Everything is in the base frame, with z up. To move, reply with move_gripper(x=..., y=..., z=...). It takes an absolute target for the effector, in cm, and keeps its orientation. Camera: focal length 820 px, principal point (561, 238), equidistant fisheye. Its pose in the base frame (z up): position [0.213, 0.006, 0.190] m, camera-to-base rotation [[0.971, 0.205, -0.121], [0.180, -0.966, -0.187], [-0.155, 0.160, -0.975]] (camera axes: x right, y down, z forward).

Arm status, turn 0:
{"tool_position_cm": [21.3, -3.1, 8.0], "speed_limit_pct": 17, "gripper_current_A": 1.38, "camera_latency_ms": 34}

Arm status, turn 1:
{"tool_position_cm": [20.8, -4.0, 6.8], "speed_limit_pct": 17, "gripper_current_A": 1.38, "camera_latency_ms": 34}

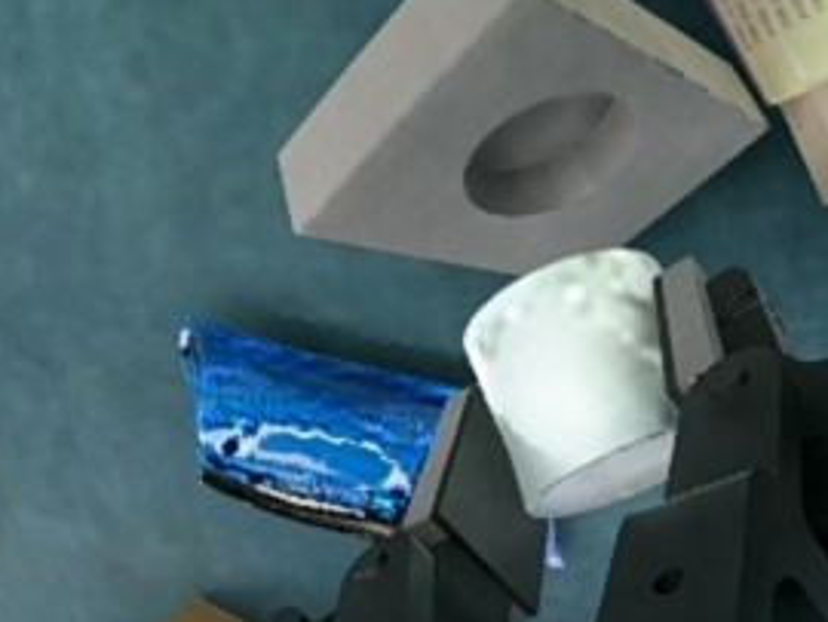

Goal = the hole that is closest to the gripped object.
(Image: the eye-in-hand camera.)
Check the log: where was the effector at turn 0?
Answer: [21.3, -3.1, 8.0]

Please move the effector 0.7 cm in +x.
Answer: move_gripper(x=21.5, y=-4.0, z=6.8)

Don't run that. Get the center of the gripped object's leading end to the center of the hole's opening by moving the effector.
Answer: move_gripper(x=19.8, y=-1.8, z=4.4)
